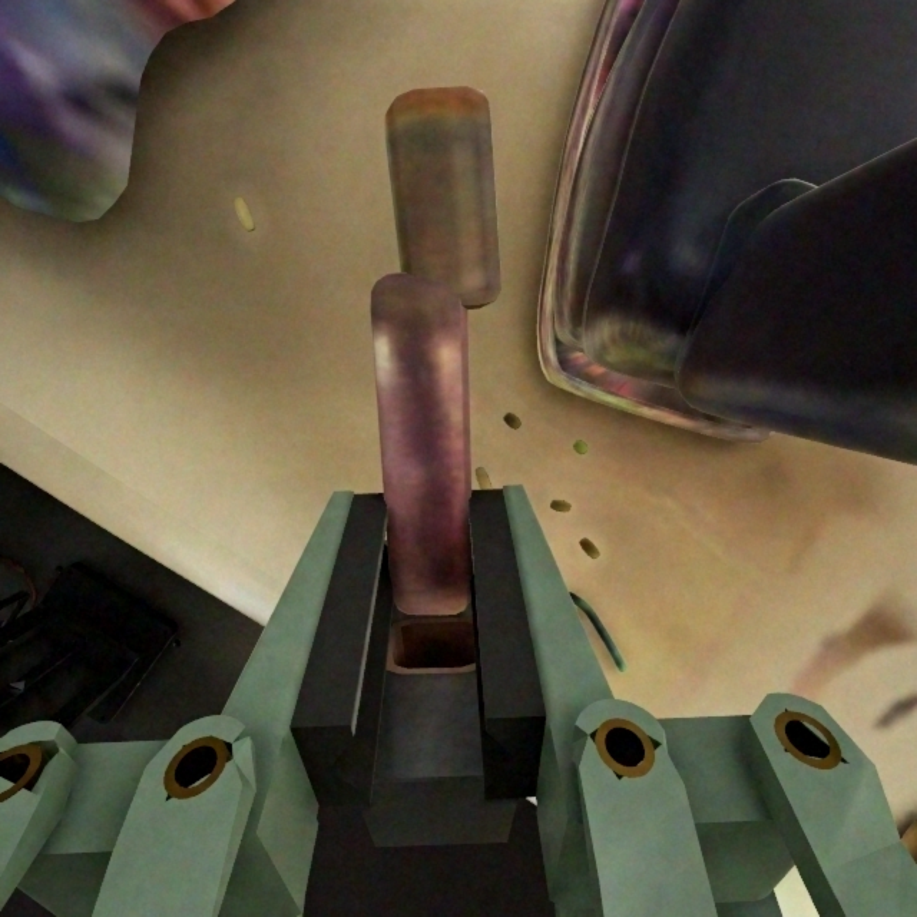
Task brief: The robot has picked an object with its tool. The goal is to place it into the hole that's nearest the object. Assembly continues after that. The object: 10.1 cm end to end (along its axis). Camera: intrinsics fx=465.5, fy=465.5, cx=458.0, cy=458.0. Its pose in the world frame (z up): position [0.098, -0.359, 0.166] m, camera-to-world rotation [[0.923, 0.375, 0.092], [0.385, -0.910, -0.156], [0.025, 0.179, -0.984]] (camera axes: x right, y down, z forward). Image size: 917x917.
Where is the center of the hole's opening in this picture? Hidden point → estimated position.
(437, 644)

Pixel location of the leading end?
(436, 609)

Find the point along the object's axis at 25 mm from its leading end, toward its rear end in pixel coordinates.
(430, 507)

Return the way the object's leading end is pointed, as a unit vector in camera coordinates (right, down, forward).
[0.04, 0.96, 0.27]

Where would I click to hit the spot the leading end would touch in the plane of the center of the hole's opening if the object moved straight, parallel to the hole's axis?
(437, 636)

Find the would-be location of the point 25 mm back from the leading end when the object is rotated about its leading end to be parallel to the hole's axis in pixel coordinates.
(432, 535)

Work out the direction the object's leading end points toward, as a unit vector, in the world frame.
[0.42, -0.90, -0.09]

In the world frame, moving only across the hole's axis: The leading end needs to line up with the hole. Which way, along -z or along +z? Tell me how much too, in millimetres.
1.9 mm +z

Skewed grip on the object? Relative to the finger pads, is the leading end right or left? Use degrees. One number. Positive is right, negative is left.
1

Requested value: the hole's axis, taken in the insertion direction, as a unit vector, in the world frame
[0.35, -0.81, -0.47]

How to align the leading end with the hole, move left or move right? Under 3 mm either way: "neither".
neither

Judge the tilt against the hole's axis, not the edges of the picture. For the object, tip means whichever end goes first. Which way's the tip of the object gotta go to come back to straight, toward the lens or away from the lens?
Away

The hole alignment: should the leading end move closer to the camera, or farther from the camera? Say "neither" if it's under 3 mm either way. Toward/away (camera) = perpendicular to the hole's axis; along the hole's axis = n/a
neither

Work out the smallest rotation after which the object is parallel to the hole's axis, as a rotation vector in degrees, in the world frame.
[21, 10, -1]

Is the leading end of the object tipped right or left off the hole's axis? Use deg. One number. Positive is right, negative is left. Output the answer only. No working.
0

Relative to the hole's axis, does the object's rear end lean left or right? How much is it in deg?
0°
